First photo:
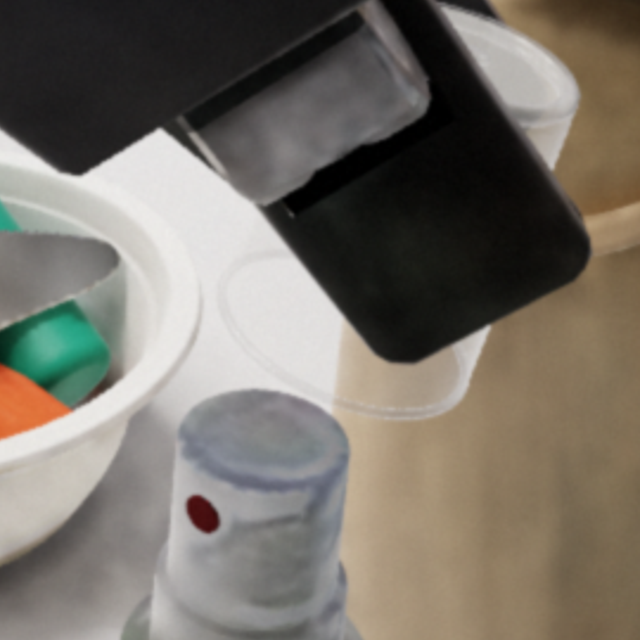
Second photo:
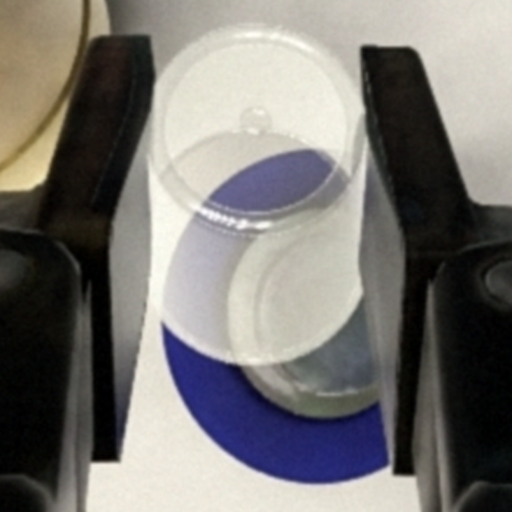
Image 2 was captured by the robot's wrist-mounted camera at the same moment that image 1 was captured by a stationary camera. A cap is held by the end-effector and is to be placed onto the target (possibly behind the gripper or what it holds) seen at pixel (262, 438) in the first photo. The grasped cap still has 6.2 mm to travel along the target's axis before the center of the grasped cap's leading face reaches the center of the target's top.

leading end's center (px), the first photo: (341, 333)
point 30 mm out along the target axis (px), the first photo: (286, 176)
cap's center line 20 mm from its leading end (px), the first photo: (419, 171)
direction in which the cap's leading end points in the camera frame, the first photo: [-0.27, 0.77, 0.58]
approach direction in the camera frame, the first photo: [0.01, 0.82, 0.58]
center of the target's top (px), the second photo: (337, 314)
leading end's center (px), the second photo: (254, 239)
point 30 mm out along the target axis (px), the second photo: (358, 320)
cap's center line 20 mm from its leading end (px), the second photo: (255, 173)
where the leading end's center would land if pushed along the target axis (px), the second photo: (254, 241)
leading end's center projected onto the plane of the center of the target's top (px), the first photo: (335, 382)

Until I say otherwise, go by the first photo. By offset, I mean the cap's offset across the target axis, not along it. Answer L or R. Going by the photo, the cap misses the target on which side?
R

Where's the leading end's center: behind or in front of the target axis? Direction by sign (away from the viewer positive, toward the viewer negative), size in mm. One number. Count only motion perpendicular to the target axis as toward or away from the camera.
+11

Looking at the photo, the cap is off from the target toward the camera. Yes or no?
No

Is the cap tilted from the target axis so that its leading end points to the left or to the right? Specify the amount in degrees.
16 degrees left

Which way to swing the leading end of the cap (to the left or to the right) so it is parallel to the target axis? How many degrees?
16 degrees right

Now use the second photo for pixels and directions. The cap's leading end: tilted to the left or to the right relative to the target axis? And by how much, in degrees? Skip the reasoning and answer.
0 degrees

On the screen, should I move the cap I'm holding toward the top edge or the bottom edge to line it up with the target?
bottom

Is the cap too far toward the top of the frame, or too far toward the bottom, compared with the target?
Too far toward the top
